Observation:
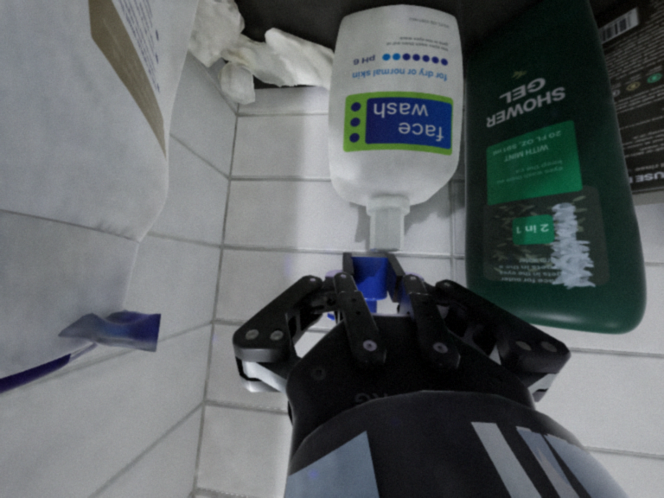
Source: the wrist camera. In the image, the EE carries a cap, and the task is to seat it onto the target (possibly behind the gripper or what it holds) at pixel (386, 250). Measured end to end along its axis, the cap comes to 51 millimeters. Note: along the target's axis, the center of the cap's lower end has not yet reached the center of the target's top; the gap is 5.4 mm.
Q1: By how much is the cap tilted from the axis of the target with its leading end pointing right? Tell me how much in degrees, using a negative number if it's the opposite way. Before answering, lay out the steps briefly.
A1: Leading end at (368, 257)
30 mm back along its center line: (367, 295)
If it were straight, that would be at (367, 295)
The difference has a component of 0.3 px right
At about 1.31 px/mm, that's 0.3 / 1.31 = 0.2 mm
Its tail end leans asin(0.2 / 30) = 0° that way
=> 0
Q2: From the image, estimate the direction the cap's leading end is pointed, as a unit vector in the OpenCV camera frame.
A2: [0.03, -1.00, 0.04]
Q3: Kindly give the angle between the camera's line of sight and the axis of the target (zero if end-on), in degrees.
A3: 83°
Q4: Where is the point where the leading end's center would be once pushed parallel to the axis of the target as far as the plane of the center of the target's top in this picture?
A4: (368, 250)
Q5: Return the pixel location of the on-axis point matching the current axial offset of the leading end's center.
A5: (386, 257)
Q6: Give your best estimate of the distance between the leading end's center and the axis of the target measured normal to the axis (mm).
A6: 13.8 mm
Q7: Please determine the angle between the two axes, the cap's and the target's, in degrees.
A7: 5°
